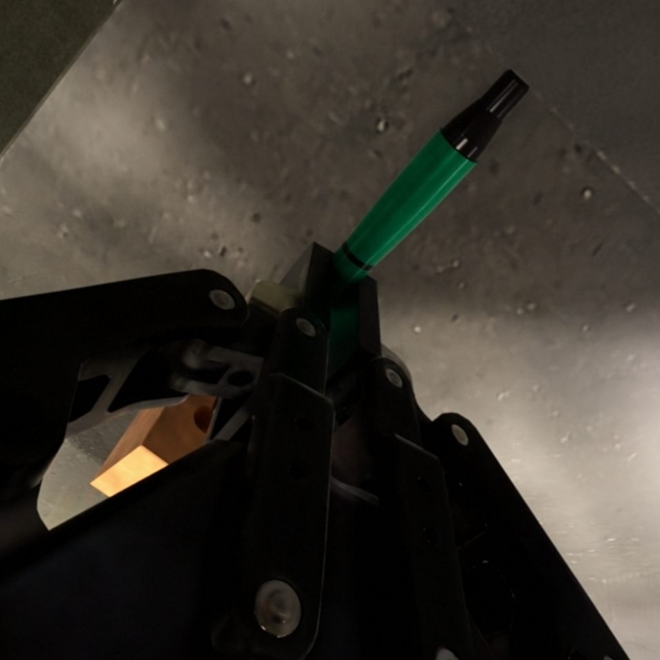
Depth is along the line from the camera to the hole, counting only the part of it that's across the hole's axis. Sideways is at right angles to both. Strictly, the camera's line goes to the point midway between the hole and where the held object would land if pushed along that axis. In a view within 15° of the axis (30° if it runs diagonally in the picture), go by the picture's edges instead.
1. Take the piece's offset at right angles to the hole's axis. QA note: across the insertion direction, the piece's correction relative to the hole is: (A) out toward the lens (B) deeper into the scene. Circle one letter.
A
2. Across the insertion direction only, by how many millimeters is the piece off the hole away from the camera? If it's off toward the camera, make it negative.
+2.9 mm
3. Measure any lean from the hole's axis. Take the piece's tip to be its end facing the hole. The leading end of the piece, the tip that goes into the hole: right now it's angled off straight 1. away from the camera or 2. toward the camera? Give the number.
1
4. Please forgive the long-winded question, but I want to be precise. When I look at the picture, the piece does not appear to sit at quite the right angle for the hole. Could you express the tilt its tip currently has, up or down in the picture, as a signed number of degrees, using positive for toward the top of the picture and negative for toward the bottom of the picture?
-8°
